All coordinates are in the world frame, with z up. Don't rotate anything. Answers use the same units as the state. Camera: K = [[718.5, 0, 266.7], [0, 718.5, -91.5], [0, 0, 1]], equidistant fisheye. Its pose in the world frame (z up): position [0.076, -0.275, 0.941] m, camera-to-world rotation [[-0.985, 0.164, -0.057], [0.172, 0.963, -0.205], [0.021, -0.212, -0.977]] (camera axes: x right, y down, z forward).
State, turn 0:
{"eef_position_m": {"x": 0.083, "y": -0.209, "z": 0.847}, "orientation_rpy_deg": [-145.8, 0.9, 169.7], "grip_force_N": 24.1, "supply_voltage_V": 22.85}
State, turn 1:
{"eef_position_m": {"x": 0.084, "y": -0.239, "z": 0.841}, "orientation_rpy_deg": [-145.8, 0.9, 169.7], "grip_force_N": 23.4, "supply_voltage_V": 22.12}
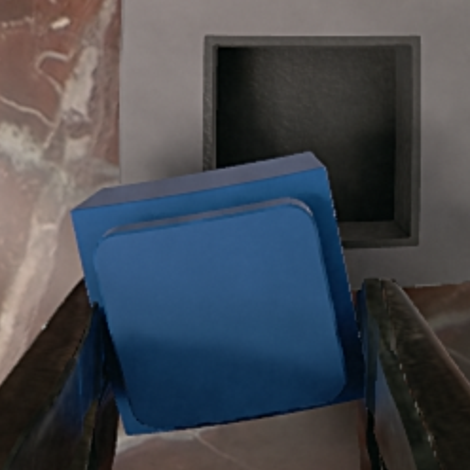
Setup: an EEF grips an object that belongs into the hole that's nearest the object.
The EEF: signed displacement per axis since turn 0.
{"x": 0.001, "y": -0.030, "z": -0.006}
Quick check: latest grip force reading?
23.4 N
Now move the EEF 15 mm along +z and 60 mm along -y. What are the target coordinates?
{"x": 0.084, "y": -0.299, "z": 0.856}
